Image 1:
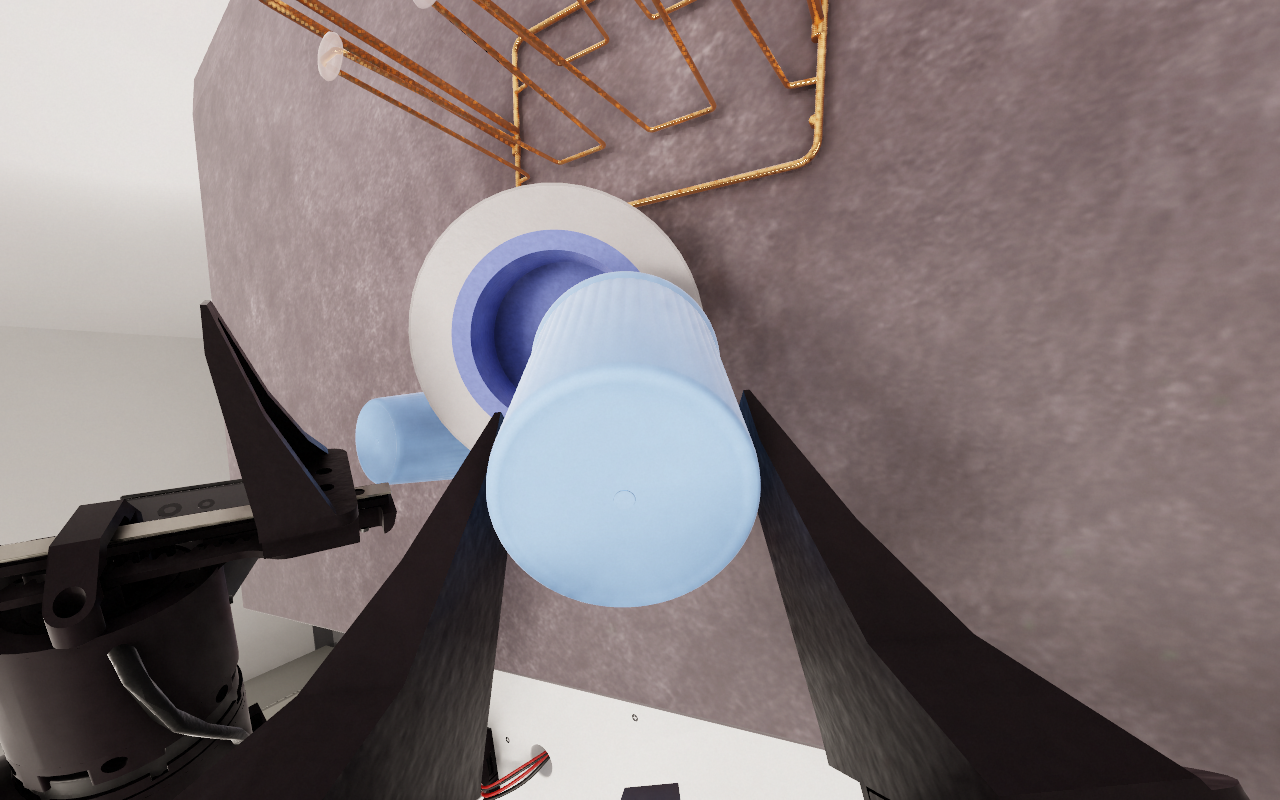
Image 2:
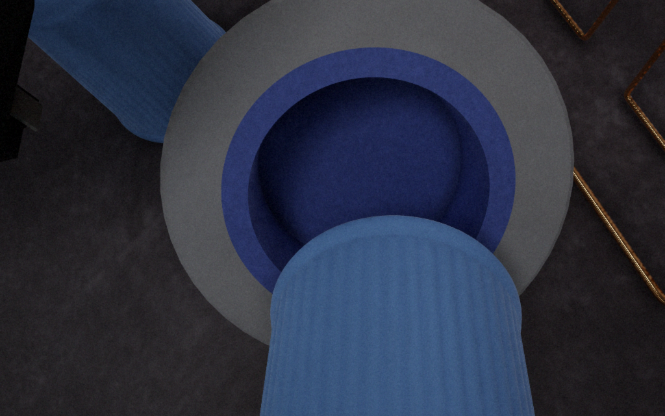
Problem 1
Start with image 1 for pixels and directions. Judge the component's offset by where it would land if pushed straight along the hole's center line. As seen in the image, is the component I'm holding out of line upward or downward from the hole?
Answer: downward

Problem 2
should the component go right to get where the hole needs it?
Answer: no

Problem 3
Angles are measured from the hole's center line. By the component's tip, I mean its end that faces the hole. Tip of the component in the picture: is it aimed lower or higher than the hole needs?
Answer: higher

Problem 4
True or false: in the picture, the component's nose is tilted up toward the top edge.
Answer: True
